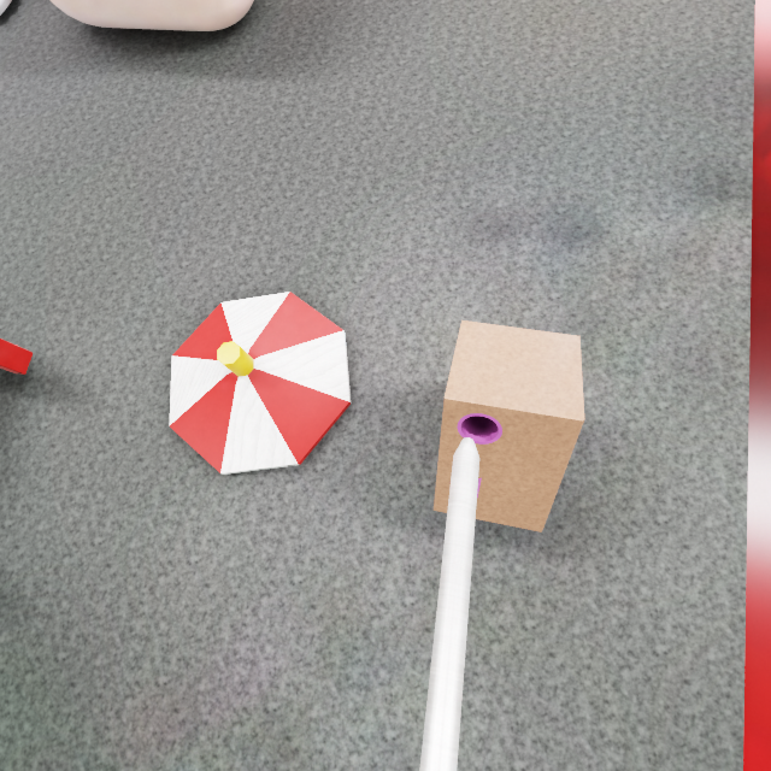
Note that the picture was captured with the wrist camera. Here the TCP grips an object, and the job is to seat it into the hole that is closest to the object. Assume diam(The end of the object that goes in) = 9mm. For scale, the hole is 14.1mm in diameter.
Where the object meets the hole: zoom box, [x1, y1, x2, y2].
[380, 350, 560, 530]
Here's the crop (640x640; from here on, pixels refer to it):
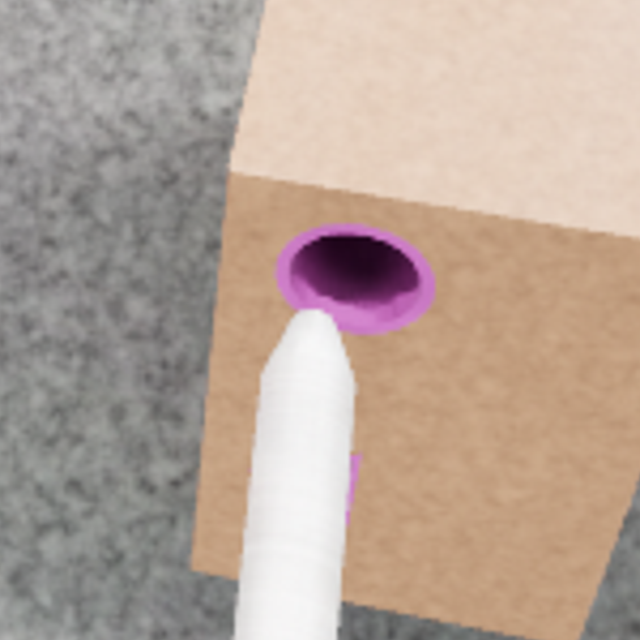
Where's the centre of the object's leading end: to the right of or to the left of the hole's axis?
left
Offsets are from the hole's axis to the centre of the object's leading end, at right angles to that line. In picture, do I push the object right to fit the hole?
Yes
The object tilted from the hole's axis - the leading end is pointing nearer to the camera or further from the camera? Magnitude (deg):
nearer, 11 degrees
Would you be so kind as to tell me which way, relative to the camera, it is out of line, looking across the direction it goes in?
Toward the camera
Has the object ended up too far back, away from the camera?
No
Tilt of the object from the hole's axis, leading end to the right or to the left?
left
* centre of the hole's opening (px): [354, 280]
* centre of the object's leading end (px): [313, 318]
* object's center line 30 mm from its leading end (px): [287, 608]
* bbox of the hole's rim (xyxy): [288, 233, 421, 325]
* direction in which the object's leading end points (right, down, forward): [0.17, -0.80, 0.57]
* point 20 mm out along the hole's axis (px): [333, 427]
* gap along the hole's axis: 13.0 mm
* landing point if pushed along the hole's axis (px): [329, 225]
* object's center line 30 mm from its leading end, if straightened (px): [272, 574]
